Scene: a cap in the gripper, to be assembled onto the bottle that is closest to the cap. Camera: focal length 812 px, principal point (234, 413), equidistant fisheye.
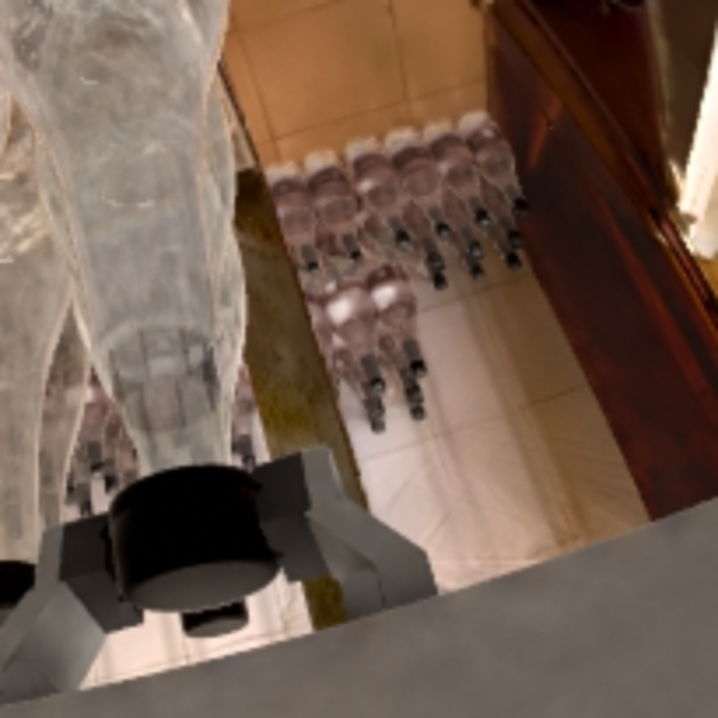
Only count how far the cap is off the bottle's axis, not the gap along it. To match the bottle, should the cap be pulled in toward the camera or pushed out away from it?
Pushed out
